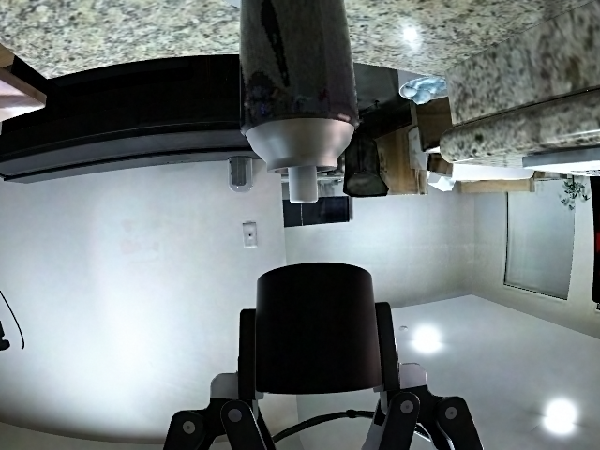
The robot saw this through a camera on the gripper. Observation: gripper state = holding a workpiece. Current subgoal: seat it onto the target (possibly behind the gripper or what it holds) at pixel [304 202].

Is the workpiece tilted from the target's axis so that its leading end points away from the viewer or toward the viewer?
Away

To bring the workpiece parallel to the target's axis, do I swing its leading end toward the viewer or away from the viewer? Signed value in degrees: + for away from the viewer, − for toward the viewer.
-34
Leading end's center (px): (314, 283)
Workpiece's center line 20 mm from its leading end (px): (316, 327)
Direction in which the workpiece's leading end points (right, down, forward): [-0.02, -0.87, 0.49]
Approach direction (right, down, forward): [-0.06, -1.00, -0.08]
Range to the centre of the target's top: 12.4 cm
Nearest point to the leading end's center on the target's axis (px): (308, 285)
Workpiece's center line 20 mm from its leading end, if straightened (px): (316, 324)
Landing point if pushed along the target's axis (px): (310, 202)
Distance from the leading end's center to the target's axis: 3.3 mm
